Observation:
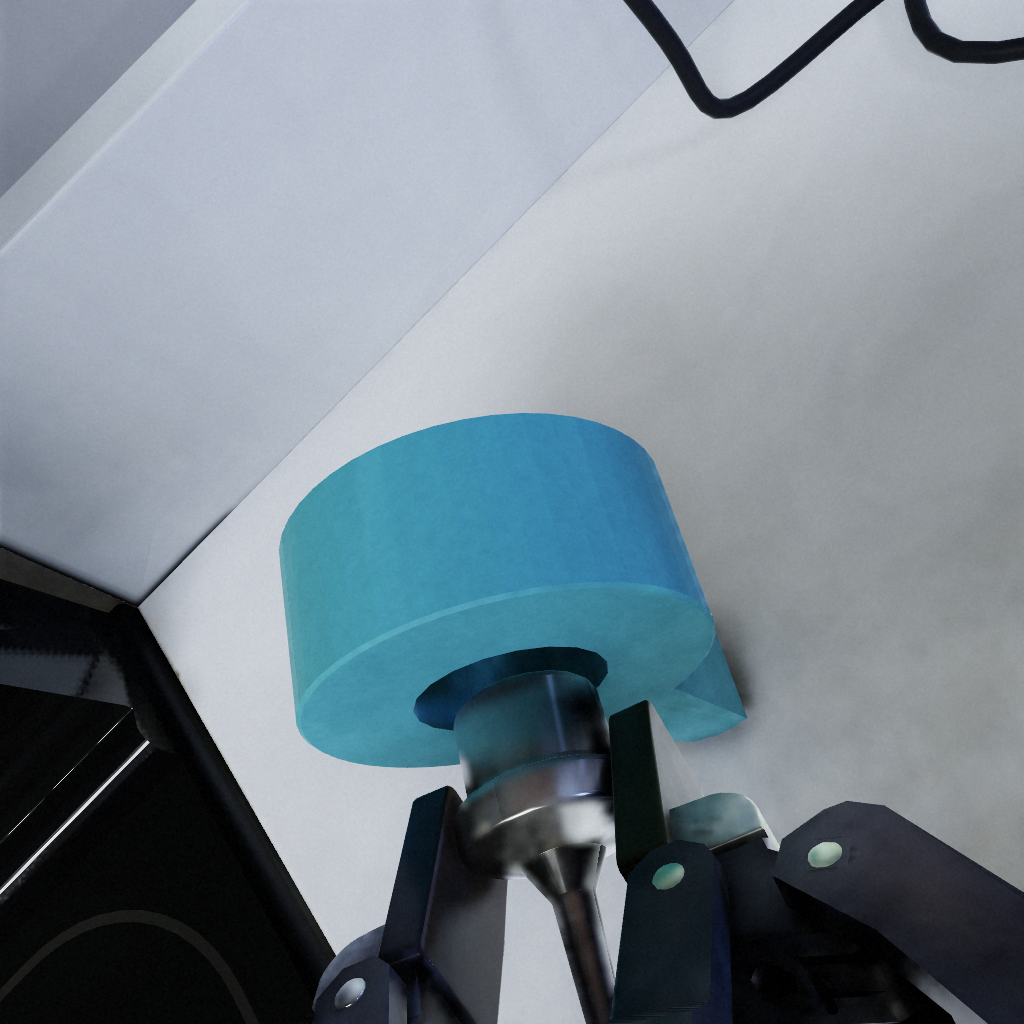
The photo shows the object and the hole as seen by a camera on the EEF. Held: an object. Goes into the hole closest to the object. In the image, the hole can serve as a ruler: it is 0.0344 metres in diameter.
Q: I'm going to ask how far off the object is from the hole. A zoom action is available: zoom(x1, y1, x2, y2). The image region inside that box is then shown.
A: zoom(170, 414, 780, 1024)
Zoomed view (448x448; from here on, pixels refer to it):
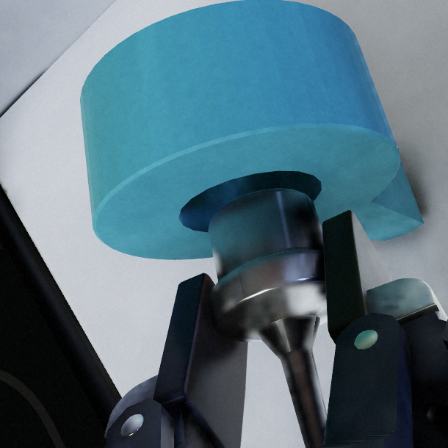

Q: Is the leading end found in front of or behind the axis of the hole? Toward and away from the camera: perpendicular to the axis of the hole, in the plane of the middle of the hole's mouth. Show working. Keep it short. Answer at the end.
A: Leading end at [260, 214], hole at [251, 203]
Gap along the axis ≈ 2.3 mm
Pushed straight in, it lands at [258, 206]
Its miss has a component of 3.7 px away from the viewer
Scale that way ≈ 1.48 px/mm
Offset = 3.7 / 1.48 = 2.5 mm
Final answer: Behind

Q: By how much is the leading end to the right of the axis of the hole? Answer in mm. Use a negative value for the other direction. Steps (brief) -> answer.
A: Leading end at [260, 214], hole at [251, 203]
Gap along the axis ≈ 2.3 mm
Pushed straight in, it lands at [258, 206]
Its miss has a component of 6.6 px to the right
Scale that way ≈ 4.19 px/mm
Offset = 6.6 / 4.19 = 1.6 mm
Final answer: 1.6

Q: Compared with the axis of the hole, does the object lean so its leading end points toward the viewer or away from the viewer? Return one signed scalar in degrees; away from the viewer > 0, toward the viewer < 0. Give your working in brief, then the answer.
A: If it were straight, the object would be seen about 70° from end-on
It's seen about 63° from end-on
Its tail end leans 70 - 63 = 7° toward the viewer, so its leading end points away from the viewer
Final answer: 7

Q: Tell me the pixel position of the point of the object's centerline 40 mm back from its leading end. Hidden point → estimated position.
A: [305, 389]

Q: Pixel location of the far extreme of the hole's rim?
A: [257, 227]

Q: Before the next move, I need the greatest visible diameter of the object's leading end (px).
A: 108 px

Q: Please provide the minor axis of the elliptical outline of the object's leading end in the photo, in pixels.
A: 49 px

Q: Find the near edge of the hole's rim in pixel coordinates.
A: [244, 175]

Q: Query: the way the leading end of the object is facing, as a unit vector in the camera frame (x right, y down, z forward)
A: [-0.22, -0.75, 0.62]

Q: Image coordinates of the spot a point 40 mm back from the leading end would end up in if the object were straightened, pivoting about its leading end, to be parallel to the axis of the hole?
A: [303, 394]

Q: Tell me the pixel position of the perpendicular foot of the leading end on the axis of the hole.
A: [253, 212]
